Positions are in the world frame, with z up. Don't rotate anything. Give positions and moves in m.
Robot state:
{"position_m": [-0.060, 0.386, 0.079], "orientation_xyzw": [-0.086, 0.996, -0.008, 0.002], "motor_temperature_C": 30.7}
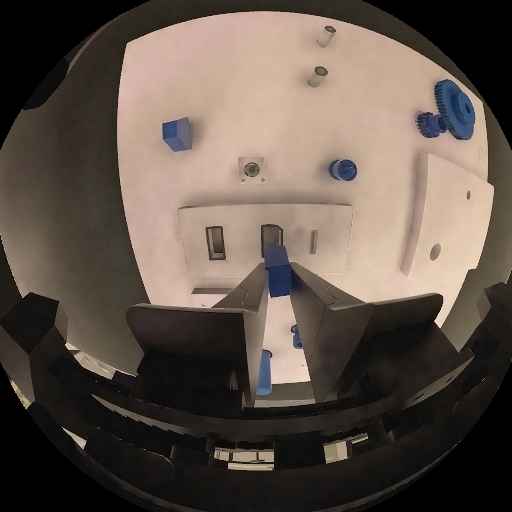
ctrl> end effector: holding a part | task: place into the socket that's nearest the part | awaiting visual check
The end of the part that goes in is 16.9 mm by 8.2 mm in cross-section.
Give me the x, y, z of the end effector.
[-0.060, 0.386, 0.079]
